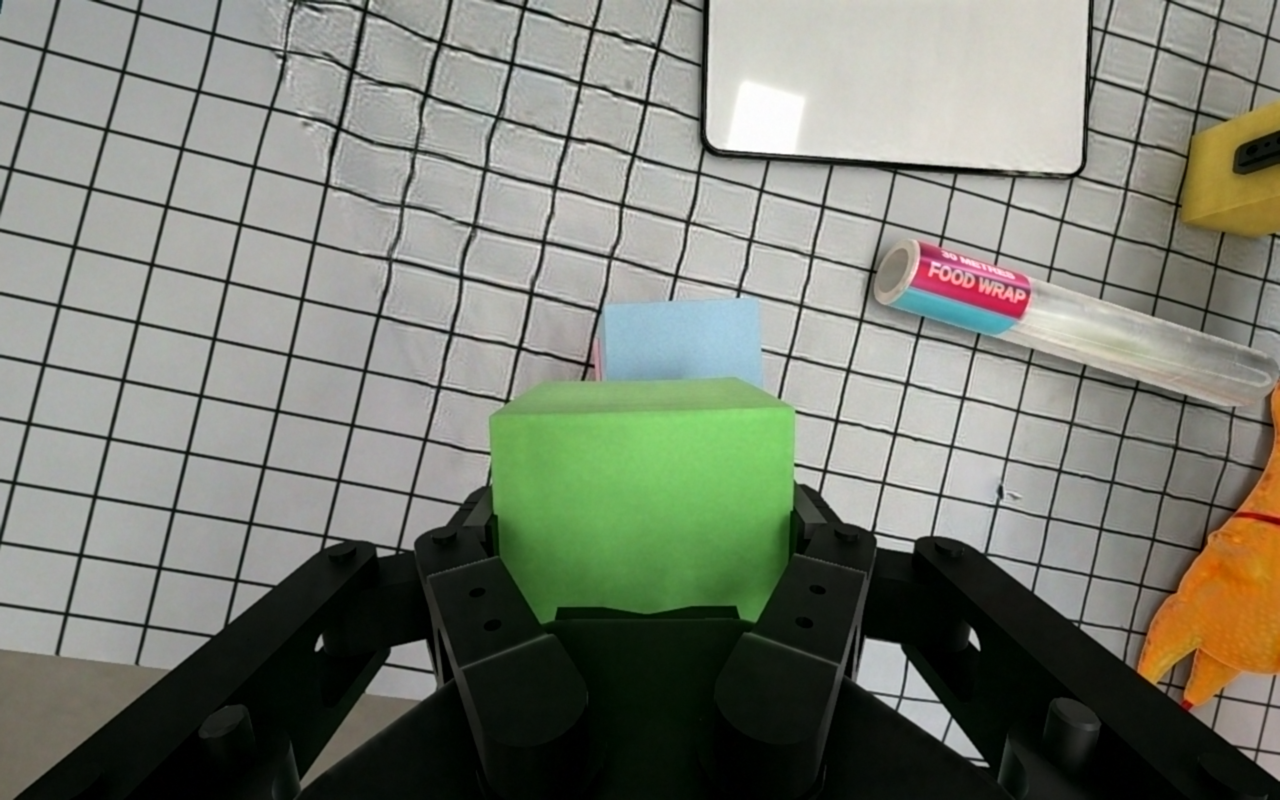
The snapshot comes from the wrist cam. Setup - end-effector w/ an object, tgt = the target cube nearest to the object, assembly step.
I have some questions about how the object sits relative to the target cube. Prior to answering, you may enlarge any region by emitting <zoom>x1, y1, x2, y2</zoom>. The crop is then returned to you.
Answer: <zoom>390, 200, 920, 730</zoom>
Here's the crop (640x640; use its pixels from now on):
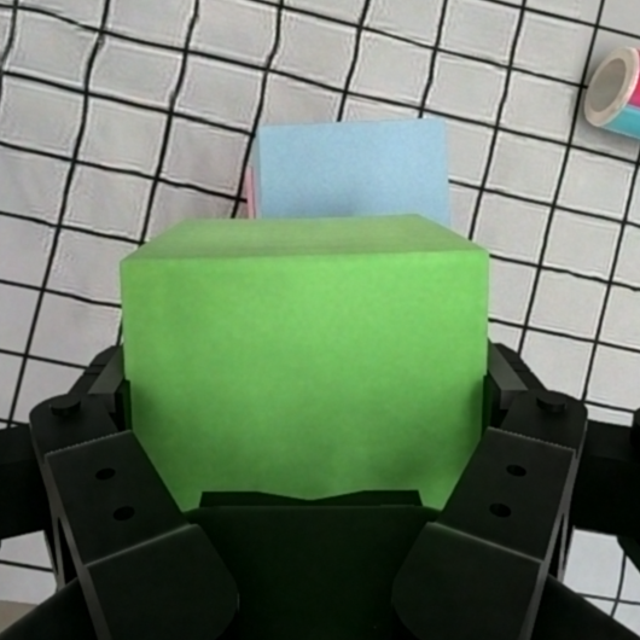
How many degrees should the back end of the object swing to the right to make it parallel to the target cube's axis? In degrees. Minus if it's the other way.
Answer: 6
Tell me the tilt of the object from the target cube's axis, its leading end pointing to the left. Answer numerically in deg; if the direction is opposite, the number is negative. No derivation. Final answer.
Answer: -6
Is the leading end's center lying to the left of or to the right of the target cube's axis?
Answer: Left
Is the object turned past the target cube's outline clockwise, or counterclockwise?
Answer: clockwise
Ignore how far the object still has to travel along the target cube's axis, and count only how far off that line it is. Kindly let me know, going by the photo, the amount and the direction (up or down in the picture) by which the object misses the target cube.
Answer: Down, 34.1 mm
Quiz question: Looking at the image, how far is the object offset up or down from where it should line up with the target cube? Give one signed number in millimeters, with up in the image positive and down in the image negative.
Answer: -34.1 mm
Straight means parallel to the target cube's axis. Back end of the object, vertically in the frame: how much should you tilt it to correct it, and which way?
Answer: 7°, up
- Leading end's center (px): [303, 326]
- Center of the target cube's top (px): [358, 218]
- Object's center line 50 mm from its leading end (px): [307, 387]
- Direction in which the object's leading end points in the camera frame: [-0.02, -0.15, 0.99]
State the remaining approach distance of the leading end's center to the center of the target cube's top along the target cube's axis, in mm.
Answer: Unclear when looking along the axis: roughly 23 to 46 mm. A look from the side would settle it.
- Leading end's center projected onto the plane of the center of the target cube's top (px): [293, 312]
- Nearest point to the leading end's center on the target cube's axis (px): [378, 218]
